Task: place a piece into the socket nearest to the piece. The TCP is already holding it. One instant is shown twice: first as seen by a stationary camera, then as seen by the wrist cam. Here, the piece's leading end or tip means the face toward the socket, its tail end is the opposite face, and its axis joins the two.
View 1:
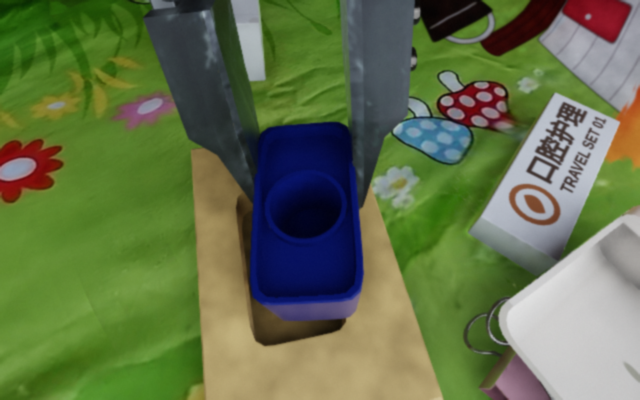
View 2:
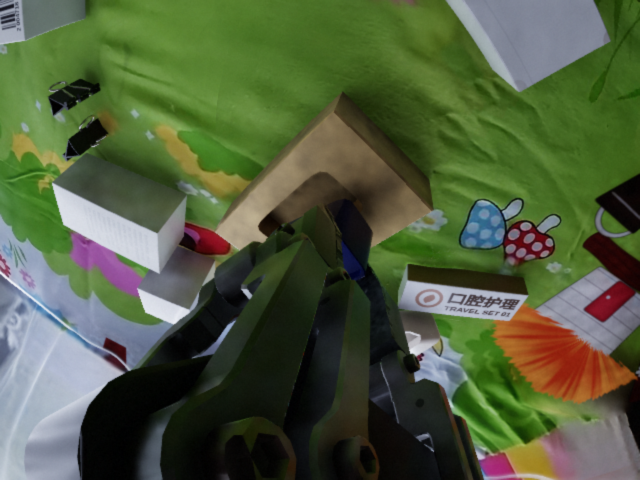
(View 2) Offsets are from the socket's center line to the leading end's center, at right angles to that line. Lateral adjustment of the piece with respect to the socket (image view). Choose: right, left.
Left
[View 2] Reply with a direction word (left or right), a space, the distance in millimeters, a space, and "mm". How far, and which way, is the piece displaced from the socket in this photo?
right 7.9 mm
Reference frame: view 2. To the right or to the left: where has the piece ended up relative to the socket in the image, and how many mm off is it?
To the right, 7.9 mm
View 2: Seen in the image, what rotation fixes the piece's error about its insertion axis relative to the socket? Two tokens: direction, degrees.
anticlockwise 10
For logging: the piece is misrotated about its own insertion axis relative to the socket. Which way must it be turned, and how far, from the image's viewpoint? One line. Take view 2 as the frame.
counterclockwise 10 degrees
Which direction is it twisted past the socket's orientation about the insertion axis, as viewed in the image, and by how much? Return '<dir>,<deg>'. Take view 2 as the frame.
clockwise,10
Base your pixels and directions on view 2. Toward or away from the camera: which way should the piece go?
Toward the camera
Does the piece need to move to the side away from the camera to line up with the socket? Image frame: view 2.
No
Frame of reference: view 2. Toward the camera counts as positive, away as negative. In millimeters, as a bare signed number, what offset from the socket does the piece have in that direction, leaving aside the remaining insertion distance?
-3.0
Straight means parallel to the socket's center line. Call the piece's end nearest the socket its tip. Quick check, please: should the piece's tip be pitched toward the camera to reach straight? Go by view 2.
Yes
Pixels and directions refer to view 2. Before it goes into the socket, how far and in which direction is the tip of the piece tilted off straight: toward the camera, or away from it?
2° away from the camera
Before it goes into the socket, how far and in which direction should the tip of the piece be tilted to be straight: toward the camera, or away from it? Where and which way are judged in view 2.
2° toward the camera
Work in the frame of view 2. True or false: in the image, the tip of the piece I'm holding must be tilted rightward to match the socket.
False
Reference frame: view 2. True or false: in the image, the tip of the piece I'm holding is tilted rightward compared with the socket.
True
